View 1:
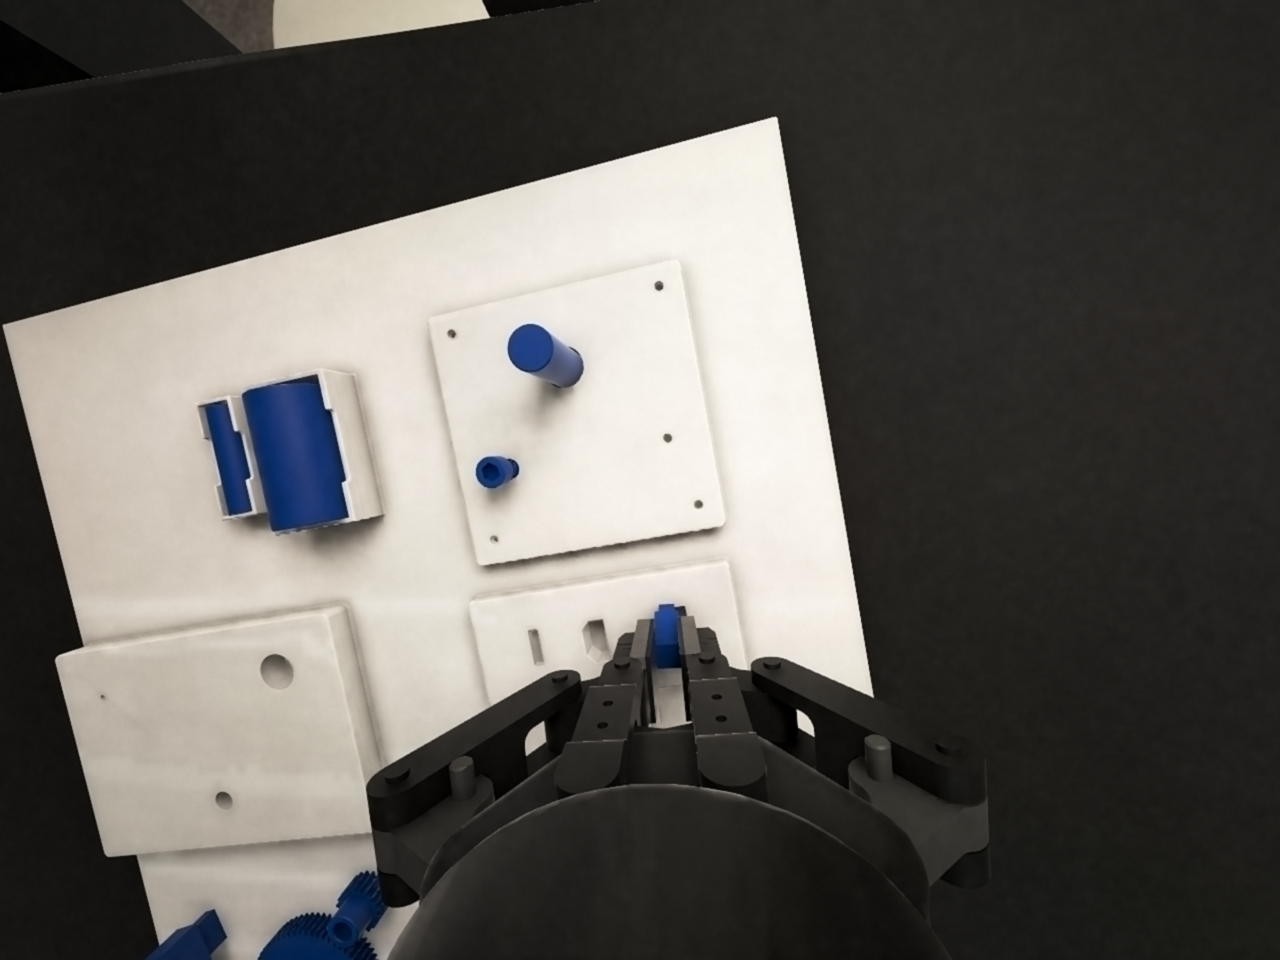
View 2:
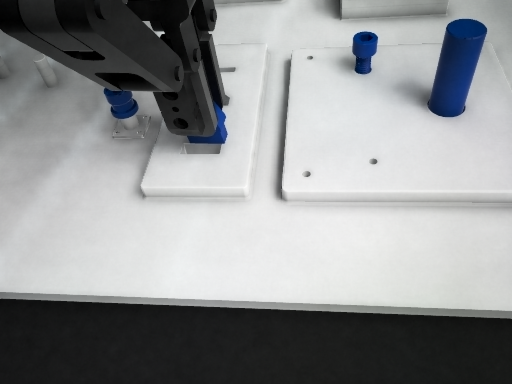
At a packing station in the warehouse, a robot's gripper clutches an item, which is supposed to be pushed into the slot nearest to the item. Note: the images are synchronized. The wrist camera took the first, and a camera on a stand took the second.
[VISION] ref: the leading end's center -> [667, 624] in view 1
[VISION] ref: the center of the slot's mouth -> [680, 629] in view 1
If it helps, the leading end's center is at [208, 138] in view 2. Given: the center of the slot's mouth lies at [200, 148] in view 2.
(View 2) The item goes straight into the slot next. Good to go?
Not yet. Tilt the item's back end 6° right, pivoting on its leading end. Roll it 7° counterclockwise, as seen from its back end. Move the item 4.9 mm left and 3.2 mm towards the camera. Then slide it straight in.
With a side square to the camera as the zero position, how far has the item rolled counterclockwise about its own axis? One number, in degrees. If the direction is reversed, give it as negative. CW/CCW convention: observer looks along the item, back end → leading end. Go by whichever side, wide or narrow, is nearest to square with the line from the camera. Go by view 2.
-31
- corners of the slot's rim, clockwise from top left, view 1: [667, 608], [685, 605], [693, 650], [675, 652]
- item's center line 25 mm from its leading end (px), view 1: [668, 655]
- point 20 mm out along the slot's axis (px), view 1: [678, 649]
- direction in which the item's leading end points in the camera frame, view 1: [0.05, -0.16, 0.99]
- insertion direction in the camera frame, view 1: [0.12, -0.07, 0.99]
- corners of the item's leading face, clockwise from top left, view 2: [193, 133], [227, 133], [224, 143], [189, 143]
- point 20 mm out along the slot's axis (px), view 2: [192, 116]
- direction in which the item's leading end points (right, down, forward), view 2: [0.20, 0.61, 0.77]
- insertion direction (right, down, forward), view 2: [0.10, 0.65, 0.75]
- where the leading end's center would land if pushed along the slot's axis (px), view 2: [209, 141]
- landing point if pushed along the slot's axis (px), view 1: [668, 622]
